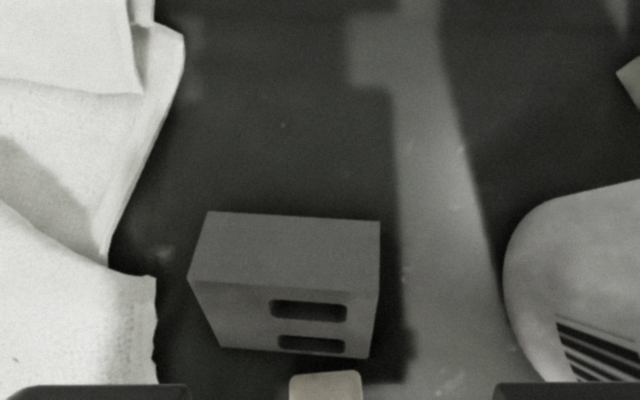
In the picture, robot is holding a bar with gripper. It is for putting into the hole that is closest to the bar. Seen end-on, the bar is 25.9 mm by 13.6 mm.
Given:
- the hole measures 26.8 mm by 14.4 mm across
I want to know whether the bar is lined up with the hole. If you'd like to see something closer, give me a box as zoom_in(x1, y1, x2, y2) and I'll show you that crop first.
zoom_in(280, 210, 470, 400)
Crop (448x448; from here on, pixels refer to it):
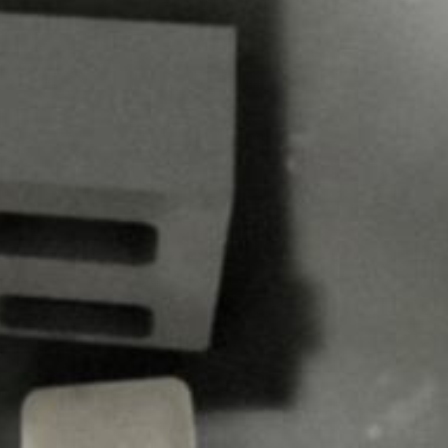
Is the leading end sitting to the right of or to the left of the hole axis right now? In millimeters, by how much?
Right, 6.6 mm
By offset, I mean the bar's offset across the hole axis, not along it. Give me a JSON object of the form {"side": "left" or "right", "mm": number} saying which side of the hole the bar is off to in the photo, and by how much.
{"side": "right", "mm": 6.6}
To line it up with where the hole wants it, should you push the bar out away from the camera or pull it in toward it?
Push out
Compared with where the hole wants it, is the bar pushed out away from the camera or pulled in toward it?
Pulled in
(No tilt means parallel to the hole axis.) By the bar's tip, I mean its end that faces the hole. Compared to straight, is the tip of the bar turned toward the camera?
No
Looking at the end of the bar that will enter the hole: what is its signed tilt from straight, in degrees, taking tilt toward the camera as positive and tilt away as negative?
-9°
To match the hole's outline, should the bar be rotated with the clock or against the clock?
with
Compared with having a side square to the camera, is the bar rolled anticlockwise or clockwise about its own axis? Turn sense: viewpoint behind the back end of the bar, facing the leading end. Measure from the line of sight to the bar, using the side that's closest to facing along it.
Anticlockwise
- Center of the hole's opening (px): (73, 317)
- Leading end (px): (107, 395)
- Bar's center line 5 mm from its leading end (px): (109, 427)
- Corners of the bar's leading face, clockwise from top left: (22, 384), (183, 368), (187, 406), (35, 421)
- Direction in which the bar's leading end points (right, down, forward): [-0.05, -0.67, 0.74]
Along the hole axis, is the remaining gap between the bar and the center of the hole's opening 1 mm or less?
No
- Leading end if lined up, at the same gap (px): (64, 398)
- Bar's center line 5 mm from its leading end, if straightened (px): (104, 429)
